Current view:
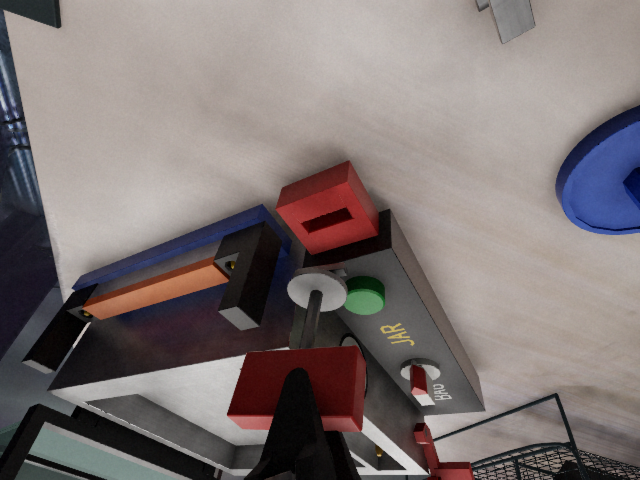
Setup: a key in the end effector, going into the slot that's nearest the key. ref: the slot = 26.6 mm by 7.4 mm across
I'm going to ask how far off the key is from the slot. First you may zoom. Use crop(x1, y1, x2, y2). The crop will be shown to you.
crop(170, 120, 450, 400)
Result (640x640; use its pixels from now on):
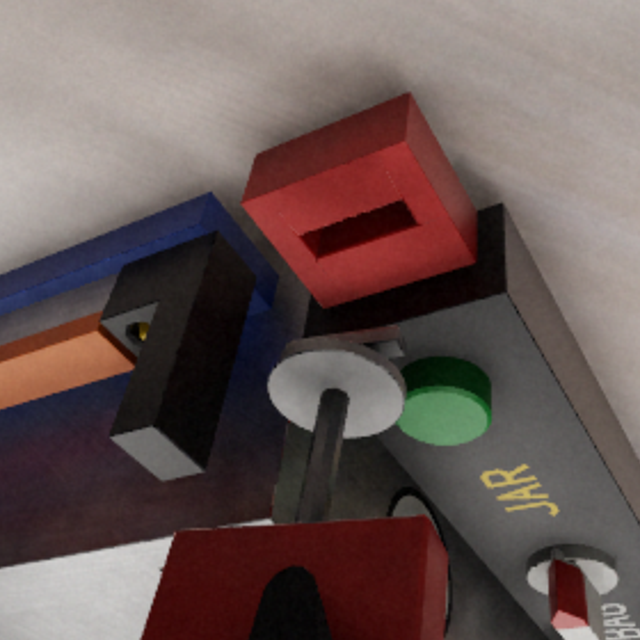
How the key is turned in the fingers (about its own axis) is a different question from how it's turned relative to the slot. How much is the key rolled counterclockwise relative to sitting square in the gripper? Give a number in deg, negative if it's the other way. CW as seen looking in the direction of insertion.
-9
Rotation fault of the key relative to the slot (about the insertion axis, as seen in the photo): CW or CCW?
CW
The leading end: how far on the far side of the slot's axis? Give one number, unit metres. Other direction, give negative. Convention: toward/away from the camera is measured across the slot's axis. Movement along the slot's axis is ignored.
-0.0024
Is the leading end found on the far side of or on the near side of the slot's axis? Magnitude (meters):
Near side, 0.0024 m
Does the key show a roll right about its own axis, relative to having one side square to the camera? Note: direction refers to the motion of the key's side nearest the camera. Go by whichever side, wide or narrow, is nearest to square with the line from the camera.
No
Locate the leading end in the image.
(346, 337)
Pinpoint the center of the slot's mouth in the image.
(357, 230)
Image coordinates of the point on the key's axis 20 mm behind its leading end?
(331, 418)
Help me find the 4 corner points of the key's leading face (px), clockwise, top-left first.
(288, 337), (399, 321), (406, 337), (297, 352)
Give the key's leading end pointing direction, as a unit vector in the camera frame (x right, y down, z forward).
[0.15, -0.68, 0.72]
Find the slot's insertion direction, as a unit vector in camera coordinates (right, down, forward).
[0.11, -0.70, 0.70]
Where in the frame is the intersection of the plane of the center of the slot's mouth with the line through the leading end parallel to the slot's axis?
(363, 223)
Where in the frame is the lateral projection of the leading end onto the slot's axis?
(340, 344)
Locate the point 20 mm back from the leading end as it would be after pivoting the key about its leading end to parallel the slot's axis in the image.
(334, 420)
